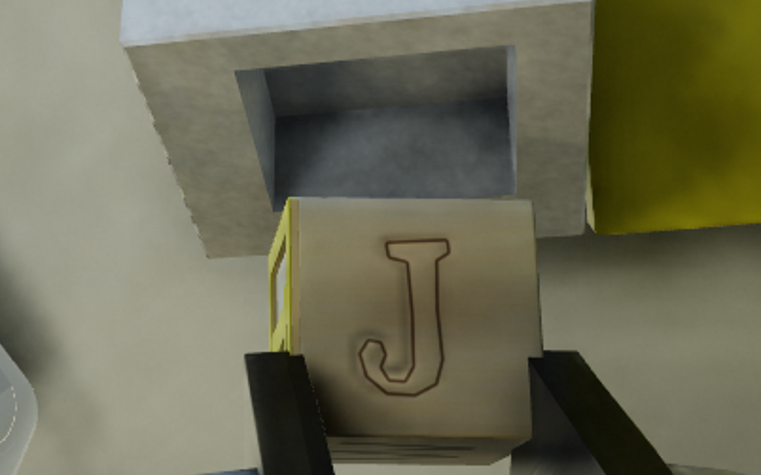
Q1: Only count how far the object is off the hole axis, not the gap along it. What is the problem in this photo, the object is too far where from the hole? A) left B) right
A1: B
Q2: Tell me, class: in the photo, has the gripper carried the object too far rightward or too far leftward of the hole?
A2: It has carried it too far rightward.
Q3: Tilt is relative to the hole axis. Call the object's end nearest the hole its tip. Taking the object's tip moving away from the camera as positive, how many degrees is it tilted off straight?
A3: -15.1°
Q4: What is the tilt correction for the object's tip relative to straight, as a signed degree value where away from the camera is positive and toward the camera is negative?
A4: +15.1°
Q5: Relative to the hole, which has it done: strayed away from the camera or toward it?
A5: away
